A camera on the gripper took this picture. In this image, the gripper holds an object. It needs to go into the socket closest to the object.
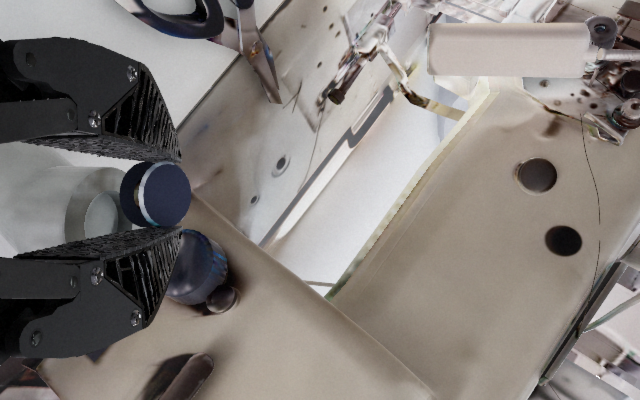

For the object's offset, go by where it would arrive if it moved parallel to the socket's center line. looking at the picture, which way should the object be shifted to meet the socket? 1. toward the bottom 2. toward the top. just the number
1

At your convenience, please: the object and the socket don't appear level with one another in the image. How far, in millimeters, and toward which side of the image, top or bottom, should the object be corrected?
Toward the bottom, 12.2 mm

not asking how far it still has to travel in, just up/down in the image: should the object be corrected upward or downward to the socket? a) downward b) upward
a

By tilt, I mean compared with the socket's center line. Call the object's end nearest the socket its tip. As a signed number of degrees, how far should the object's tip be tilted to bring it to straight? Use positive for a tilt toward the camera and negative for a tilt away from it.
+11.4°

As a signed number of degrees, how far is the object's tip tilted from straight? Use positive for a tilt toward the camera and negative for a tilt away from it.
-11.4°

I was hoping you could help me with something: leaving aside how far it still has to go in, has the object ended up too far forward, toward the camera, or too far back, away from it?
forward

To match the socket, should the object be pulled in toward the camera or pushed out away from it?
Pushed out
